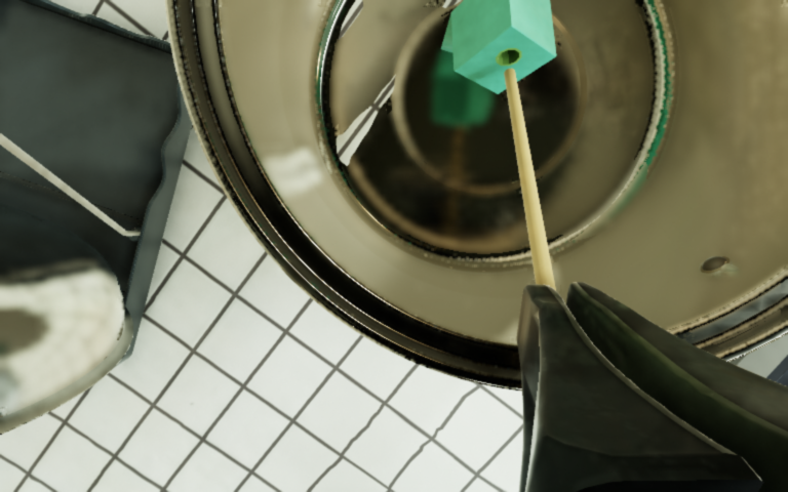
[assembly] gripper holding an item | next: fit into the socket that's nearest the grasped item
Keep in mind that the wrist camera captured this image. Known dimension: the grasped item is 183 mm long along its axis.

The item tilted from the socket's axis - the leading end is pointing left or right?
left

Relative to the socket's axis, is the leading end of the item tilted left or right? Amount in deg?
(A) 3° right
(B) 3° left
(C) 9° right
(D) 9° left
B

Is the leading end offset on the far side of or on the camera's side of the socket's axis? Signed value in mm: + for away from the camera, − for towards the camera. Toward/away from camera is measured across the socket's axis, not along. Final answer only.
-0.2

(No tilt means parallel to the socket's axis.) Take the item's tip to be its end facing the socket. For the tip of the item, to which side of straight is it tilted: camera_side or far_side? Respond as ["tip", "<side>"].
["tip", "far_side"]

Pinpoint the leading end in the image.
x=509, y=72

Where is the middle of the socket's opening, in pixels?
x=508, y=57

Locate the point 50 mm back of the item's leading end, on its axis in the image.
x=527, y=177

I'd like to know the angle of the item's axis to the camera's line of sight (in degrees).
44°

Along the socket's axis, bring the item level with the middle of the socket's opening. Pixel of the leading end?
x=508, y=57
